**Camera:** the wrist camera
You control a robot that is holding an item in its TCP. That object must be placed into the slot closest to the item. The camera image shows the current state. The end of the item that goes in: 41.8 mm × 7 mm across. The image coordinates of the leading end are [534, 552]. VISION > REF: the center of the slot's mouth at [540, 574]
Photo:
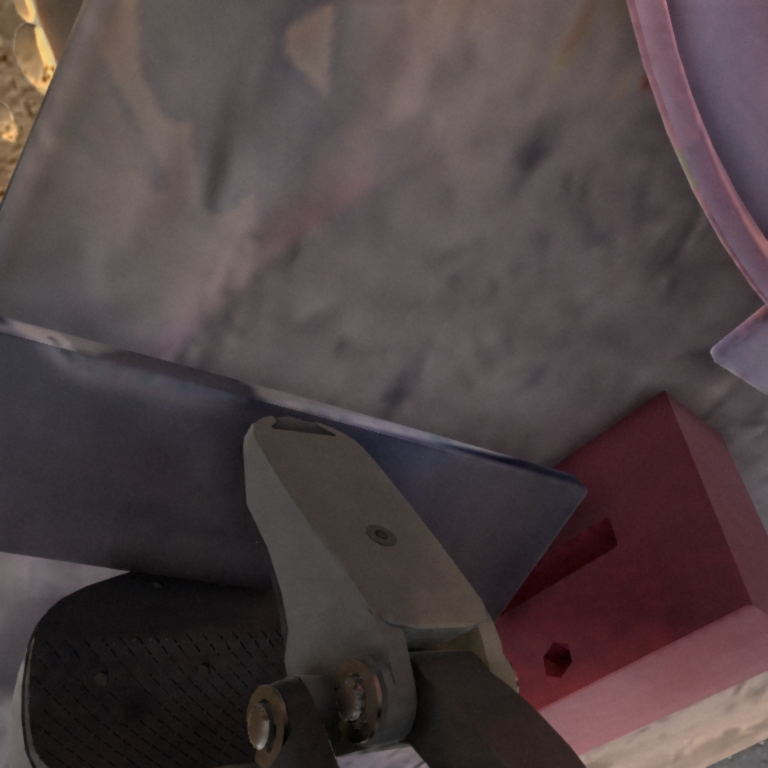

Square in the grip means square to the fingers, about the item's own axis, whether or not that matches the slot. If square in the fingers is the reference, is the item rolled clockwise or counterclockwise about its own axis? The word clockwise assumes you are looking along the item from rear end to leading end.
counterclockwise
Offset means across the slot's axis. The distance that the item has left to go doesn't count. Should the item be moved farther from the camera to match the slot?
Yes
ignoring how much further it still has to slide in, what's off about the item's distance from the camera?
it's too close
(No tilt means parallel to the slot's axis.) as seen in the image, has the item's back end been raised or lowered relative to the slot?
it's been lowered.
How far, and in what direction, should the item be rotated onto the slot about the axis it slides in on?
18 degrees clockwise
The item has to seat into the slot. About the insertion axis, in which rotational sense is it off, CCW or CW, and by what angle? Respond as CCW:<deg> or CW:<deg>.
CCW:18
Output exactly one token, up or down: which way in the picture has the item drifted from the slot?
up
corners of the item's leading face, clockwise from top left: [575, 472], [591, 491], [495, 629], [483, 607]
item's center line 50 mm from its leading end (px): [346, 510]
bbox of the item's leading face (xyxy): [483, 472, 591, 629]
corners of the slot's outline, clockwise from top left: [474, 600], [609, 515], [618, 545], [477, 629]
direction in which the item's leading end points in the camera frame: [0.84, 0.27, 0.47]
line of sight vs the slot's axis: 48°
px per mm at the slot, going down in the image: 4.3
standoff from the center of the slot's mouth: 6.1 mm
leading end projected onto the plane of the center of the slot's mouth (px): [552, 562]
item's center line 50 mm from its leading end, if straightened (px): [367, 457]
